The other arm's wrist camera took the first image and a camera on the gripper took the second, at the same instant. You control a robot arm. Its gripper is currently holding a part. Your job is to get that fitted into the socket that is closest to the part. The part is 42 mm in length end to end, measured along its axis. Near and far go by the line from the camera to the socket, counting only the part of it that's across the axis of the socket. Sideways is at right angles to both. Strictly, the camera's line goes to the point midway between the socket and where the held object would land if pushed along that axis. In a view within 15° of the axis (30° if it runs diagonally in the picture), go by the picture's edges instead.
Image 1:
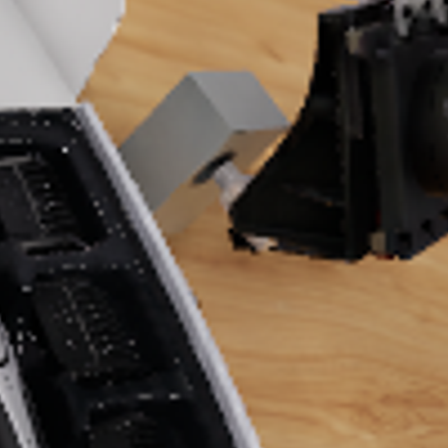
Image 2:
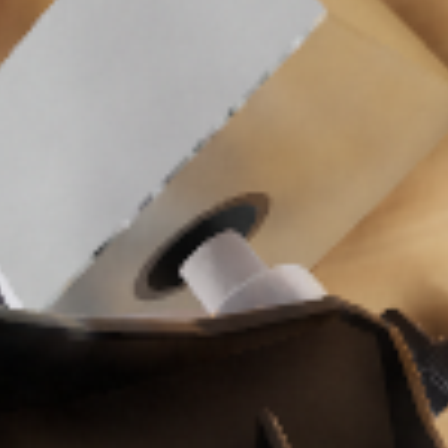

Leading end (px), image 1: [221, 169]
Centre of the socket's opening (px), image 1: [213, 168]
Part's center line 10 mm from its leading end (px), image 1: [234, 185]
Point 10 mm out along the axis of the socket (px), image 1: [225, 185]
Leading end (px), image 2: [210, 254]
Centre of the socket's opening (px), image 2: [203, 248]
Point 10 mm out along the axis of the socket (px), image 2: [238, 294]
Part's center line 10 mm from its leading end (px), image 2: [247, 300]
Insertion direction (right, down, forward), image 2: [-0.60, -0.66, 0.45]
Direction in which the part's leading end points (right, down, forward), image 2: [-0.61, -0.62, 0.49]
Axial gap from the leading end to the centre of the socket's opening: 0.0026 m
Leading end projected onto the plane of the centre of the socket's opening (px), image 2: [201, 242]
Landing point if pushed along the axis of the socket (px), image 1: [218, 165]

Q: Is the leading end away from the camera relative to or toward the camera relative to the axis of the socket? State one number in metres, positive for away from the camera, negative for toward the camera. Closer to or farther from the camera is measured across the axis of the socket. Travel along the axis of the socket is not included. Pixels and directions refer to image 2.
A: -0.0027

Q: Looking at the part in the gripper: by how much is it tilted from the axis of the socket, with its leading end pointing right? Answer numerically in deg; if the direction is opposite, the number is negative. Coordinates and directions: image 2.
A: -1
